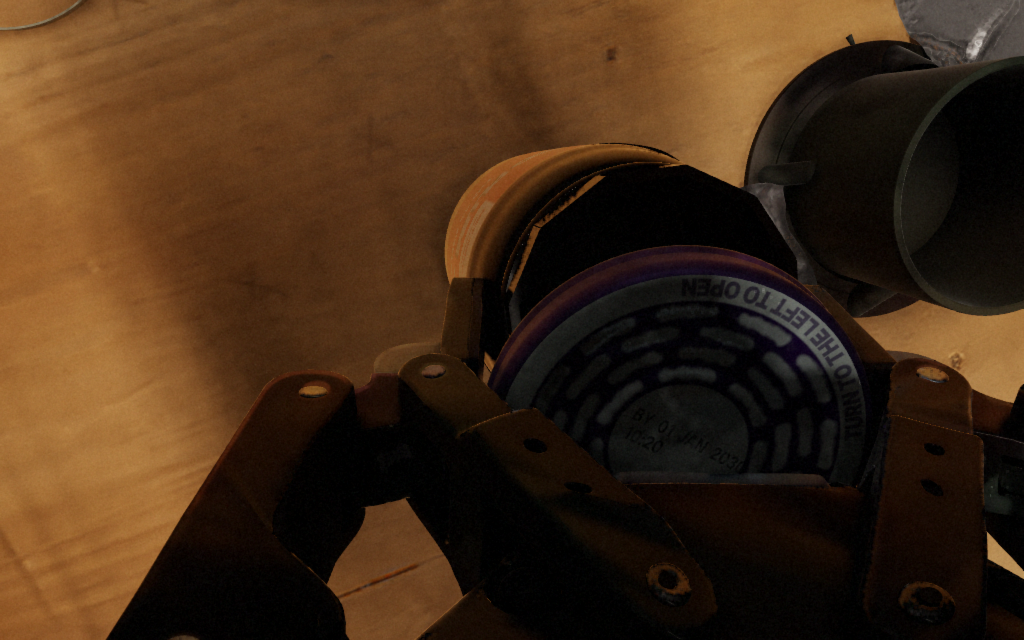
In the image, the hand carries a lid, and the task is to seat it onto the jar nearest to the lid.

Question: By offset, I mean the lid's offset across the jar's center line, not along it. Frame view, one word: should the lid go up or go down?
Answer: up
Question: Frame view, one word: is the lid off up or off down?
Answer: down
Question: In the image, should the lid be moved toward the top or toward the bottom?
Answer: Top
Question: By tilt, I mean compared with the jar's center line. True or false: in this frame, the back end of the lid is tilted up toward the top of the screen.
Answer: False
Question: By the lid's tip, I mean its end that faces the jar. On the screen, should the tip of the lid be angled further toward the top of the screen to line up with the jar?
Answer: No
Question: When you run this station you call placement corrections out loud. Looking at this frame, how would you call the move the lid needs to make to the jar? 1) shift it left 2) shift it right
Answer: 2
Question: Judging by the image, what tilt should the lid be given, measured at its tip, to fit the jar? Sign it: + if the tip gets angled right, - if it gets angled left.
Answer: -7°
